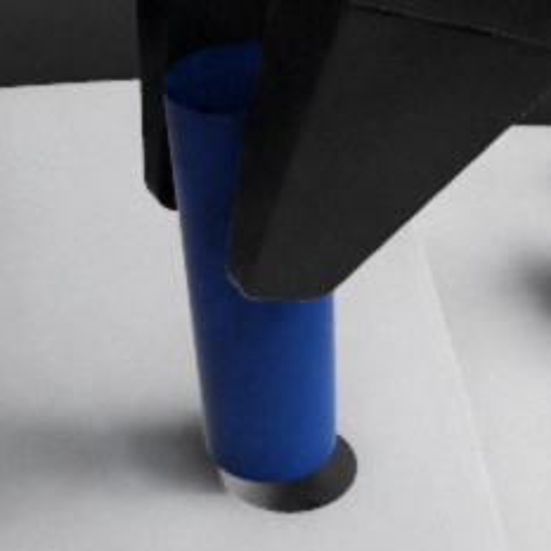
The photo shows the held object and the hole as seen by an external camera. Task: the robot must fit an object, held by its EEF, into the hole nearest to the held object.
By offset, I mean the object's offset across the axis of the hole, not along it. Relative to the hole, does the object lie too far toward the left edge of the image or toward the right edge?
It lies too far toward the left edge.
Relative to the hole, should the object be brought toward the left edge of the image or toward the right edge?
It should be brought toward the right edge.
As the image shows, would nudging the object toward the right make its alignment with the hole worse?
No
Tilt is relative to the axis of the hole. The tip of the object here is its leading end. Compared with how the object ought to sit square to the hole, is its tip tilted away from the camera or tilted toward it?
Away from the camera
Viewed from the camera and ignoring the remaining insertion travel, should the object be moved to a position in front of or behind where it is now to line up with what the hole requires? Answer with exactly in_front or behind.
in_front
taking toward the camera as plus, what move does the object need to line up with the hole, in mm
+1.9 mm
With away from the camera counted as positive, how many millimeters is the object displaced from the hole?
1.9 mm
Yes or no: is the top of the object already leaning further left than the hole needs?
yes
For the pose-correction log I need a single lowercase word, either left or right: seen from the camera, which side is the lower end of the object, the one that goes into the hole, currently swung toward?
right
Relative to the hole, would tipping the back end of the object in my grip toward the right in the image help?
Yes
